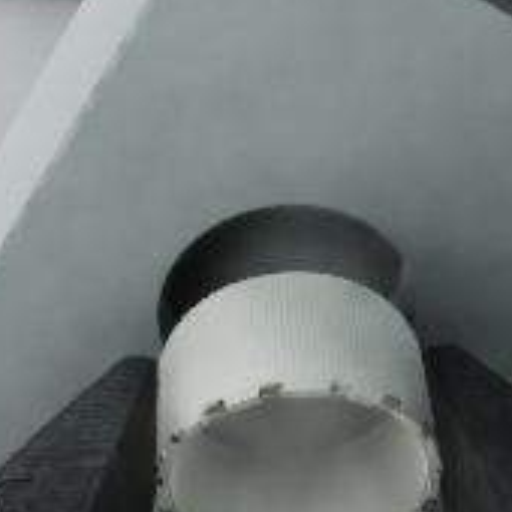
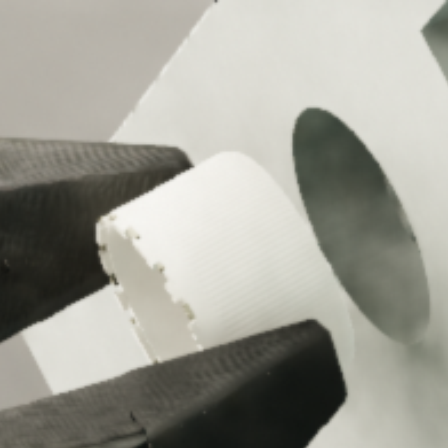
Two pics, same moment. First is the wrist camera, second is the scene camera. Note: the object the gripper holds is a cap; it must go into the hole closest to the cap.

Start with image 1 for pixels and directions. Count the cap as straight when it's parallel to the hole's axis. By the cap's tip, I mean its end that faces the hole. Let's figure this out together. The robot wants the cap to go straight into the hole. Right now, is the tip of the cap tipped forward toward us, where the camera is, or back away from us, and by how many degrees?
Forward toward us, 7 degrees.
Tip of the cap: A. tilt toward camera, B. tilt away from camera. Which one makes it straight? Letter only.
B
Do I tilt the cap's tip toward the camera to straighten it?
No.
